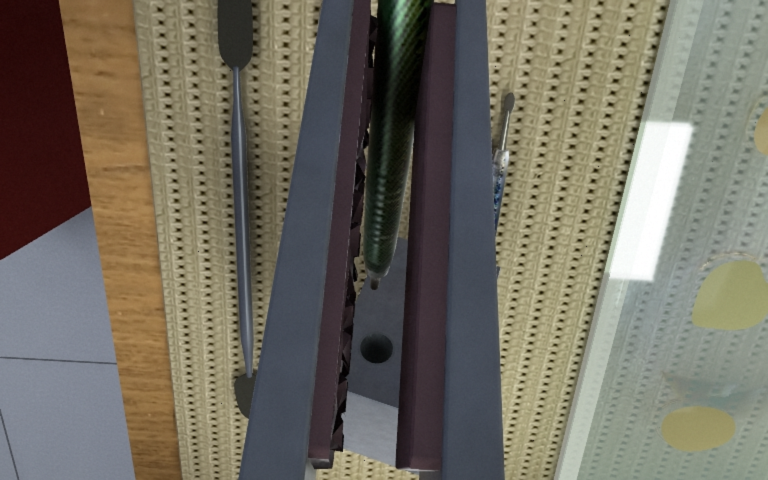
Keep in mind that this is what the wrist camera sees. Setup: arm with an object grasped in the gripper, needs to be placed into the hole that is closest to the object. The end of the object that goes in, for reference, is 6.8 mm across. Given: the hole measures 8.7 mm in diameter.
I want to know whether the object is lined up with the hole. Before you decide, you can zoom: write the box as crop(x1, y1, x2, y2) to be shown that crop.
crop(220, 130, 500, 410)
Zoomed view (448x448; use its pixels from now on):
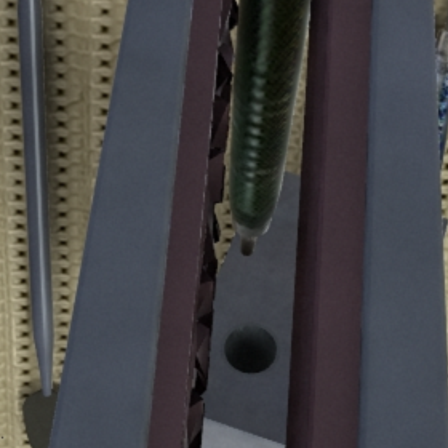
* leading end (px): (246, 252)
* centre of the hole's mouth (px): (250, 349)
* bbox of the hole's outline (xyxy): [224, 325, 276, 373]
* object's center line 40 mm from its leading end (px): (266, 56)
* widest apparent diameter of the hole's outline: 53 px
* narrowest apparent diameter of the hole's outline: 48 px
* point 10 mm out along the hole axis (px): (252, 321)
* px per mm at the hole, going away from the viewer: 5.6
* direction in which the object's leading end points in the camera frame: [-0.06, 0.57, 0.82]
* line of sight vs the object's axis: 30°

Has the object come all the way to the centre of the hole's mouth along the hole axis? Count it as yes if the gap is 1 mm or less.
no
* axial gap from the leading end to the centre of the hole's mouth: 34.0 mm
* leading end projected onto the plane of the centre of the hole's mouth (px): (240, 360)

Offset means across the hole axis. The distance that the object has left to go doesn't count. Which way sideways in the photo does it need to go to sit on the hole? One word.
right

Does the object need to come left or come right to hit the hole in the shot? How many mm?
Right, 1.5 mm

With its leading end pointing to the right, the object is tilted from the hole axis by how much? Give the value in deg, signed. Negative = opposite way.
-1

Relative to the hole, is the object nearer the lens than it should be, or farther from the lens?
Nearer

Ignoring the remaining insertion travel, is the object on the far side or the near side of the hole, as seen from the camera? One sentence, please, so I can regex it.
It is on the near side.
